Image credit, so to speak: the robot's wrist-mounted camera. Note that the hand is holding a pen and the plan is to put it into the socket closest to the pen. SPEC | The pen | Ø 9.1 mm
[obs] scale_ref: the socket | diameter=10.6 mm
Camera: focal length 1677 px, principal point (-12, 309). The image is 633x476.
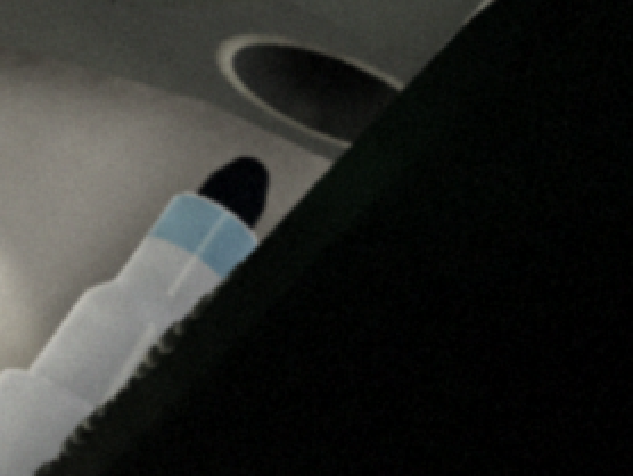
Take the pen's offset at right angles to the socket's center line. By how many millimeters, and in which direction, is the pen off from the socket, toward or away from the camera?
3 mm away from the camera
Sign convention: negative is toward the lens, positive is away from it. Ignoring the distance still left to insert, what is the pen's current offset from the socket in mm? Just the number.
3
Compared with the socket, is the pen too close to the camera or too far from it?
Too far
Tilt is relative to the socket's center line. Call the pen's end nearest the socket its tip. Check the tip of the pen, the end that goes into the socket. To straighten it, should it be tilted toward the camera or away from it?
Toward the camera
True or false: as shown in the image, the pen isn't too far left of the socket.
False
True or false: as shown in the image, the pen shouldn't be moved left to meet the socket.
True
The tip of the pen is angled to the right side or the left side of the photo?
It is angled to the right side.
